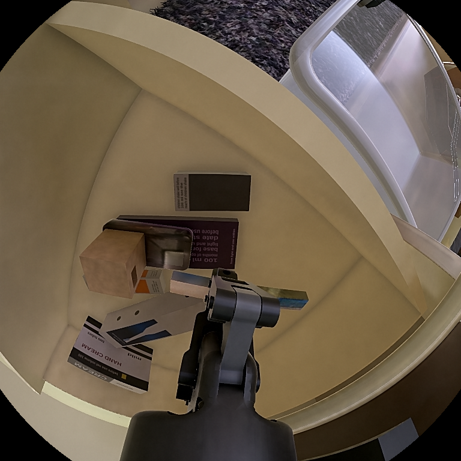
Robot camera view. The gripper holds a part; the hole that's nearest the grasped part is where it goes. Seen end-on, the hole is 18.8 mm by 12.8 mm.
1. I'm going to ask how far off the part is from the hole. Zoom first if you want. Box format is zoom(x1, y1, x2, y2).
zoom(110, 230, 220, 340)
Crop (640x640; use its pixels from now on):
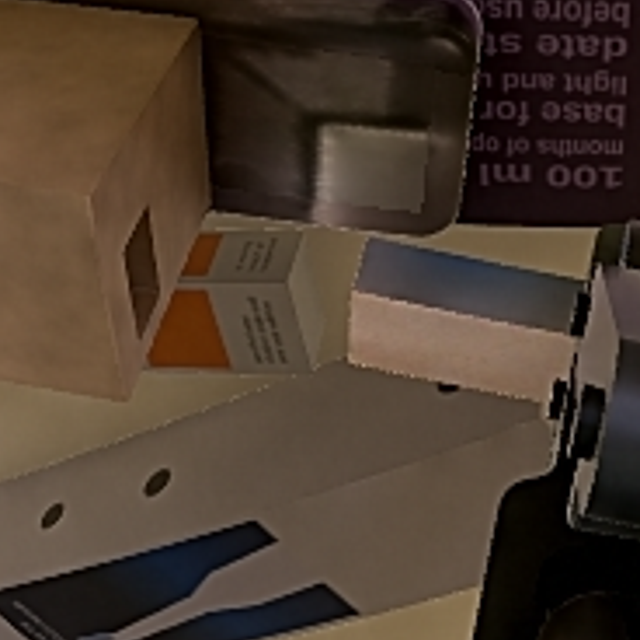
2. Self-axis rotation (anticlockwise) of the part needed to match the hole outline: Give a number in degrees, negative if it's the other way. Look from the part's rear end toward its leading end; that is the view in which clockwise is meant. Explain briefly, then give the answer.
Across its leading end, its midline runs from (348, 328) to (365, 272)
Matched to the hole, that would run from (348, 324) to (364, 276)
So it's rolled about 9° anticlockwise
Answer: -9
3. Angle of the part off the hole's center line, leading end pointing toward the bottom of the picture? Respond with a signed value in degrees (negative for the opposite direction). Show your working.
Leading end at (356, 299)
30 mm back along its center line: (544, 338)
If it were straight, that would be at (547, 316)
The difference has a component of 22.1 px toward the bottom of the picture
At about 6.35 px/mm, that's 22.1 / 6.35 = 3.5 mm
Its rear end leans asin(3.5 / 30) = 7° that way, so its leading end points toward the top of the picture
Answer: -7
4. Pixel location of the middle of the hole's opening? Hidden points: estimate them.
(142, 273)
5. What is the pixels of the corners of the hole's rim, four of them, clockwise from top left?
(147, 202), (160, 293), (139, 344), (122, 251)
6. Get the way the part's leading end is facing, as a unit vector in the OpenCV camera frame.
[-0.97, -0.21, -0.14]
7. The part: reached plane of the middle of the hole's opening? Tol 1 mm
No
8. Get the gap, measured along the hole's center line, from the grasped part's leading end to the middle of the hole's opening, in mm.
35.6 mm
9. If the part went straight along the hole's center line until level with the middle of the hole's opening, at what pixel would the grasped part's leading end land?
(142, 273)
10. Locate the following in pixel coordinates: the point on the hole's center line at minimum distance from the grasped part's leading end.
(357, 300)
